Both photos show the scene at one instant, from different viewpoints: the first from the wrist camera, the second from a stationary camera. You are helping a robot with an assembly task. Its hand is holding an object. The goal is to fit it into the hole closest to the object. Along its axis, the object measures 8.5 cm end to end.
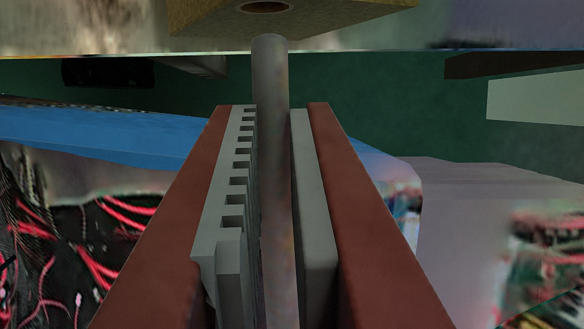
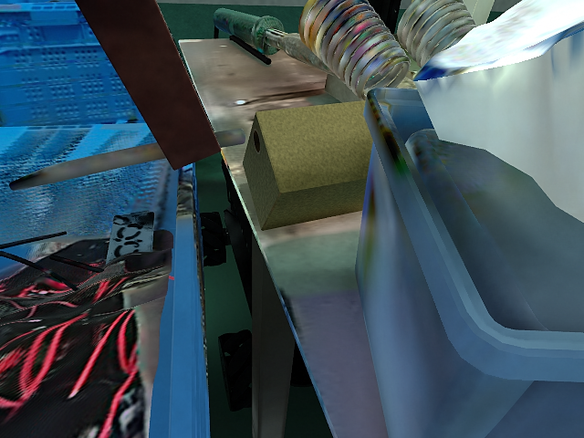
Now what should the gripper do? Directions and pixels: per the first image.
Tilt the object's tail end 5° toward the viewer, pivoting on its leading end. Shift the object 4 mm away from the viewer. Then guide it straight in.

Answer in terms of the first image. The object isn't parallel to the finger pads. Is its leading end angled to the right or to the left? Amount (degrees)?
left, 1°
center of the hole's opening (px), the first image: (265, 7)
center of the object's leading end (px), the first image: (268, 33)
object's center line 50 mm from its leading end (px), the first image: (283, 299)
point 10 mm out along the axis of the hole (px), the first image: (268, 65)
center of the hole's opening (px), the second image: (256, 141)
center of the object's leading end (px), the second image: (245, 135)
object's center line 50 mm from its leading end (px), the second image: (114, 161)
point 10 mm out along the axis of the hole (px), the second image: (233, 144)
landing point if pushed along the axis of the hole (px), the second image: (257, 133)
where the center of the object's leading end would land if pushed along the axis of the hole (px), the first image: (266, 2)

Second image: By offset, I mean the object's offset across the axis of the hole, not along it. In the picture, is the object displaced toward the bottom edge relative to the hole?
No
